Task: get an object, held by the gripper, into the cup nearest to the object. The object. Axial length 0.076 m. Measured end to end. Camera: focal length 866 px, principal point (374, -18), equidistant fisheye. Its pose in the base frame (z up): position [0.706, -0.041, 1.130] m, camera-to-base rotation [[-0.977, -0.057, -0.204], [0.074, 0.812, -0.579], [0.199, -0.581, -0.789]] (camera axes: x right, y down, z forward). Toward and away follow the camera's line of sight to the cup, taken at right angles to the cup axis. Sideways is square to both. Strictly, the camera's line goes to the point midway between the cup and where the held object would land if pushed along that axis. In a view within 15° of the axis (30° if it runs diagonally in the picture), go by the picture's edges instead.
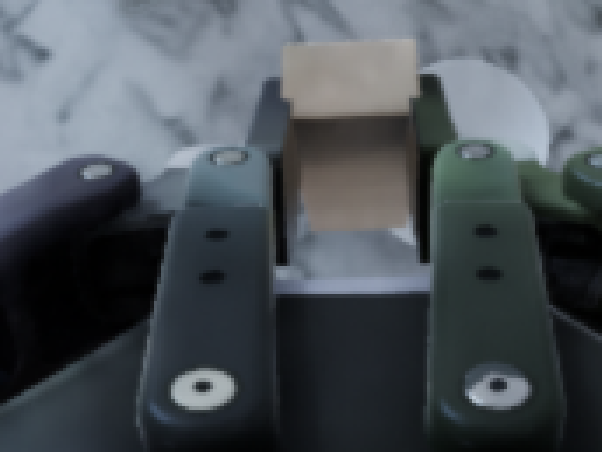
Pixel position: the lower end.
(358, 202)
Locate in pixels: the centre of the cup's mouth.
(474, 127)
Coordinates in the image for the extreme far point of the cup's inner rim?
(505, 73)
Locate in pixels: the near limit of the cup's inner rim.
(440, 187)
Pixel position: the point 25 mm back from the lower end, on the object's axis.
(356, 171)
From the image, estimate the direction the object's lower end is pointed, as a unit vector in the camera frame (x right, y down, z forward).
[0.00, 0.52, 0.85]
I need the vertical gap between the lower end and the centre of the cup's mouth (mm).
6.8
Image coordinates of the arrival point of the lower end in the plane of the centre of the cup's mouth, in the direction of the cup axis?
(353, 211)
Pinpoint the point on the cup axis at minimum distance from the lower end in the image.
(481, 117)
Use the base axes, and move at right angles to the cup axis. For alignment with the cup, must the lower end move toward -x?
yes
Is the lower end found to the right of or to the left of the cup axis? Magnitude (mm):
16.7 mm left
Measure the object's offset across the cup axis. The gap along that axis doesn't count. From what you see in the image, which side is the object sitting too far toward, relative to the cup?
The left
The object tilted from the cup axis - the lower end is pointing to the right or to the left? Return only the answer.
right
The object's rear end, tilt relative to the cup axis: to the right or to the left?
left
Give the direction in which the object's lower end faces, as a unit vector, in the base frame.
[-0.21, -0.07, -0.98]
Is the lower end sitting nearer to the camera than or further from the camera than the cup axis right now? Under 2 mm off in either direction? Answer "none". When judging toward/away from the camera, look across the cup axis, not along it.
nearer
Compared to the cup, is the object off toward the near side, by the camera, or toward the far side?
Toward the near side, 42.2 mm.
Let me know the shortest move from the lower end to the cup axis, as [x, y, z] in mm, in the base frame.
[-37.3, -25.8, 0.0]
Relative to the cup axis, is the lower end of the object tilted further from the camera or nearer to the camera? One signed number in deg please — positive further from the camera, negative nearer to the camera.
+9.9
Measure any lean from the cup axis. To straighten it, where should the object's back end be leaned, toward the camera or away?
It should be leaned away from the camera.
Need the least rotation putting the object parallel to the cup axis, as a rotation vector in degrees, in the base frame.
[4, -12, 0]
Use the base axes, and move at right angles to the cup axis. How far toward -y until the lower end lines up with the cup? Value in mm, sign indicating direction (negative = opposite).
+25.8
